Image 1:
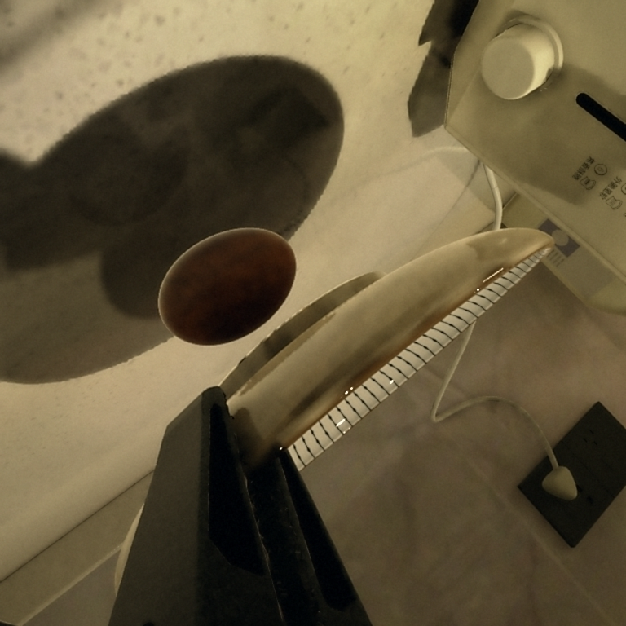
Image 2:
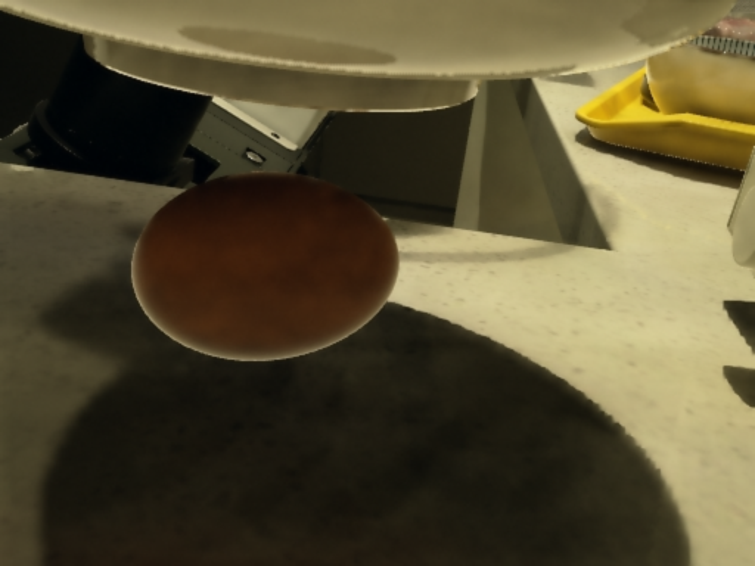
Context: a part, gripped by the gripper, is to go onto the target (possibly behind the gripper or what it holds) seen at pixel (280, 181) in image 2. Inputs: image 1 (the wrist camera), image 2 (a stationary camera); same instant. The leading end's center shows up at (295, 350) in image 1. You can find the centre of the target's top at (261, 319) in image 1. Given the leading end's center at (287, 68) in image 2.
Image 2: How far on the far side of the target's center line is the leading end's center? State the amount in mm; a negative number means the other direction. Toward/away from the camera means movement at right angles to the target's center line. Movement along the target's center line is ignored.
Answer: 17.0

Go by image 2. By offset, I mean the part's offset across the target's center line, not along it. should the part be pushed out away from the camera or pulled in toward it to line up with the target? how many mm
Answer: pulled in toward the camera, 17.0 mm

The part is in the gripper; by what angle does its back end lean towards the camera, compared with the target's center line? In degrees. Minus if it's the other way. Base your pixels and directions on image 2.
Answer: 0
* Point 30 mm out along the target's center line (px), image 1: (308, 376)
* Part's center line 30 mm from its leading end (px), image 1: (348, 414)
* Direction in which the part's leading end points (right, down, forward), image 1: [-0.63, -0.74, 0.22]
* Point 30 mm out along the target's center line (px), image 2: (292, 42)
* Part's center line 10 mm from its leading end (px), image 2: (290, 23)
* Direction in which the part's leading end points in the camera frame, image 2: [-0.12, 0.92, 0.37]
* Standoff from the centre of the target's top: 21.8 mm
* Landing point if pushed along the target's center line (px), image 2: (279, 160)
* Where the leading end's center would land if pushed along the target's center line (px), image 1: (258, 305)
